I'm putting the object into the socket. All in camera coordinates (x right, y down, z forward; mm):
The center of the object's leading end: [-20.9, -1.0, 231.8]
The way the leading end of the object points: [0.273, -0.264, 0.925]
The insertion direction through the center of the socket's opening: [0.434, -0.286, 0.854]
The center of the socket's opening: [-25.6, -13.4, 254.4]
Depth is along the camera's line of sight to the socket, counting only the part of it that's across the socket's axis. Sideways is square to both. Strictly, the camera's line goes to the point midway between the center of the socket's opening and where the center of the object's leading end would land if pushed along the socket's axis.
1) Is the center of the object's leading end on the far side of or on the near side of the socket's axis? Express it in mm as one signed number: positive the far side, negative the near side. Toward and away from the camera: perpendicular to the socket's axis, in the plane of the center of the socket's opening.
-11
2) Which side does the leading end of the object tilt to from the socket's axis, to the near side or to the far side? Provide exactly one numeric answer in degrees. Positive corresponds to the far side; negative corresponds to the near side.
10
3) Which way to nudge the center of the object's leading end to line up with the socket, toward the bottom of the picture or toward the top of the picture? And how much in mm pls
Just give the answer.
Up, 12 mm
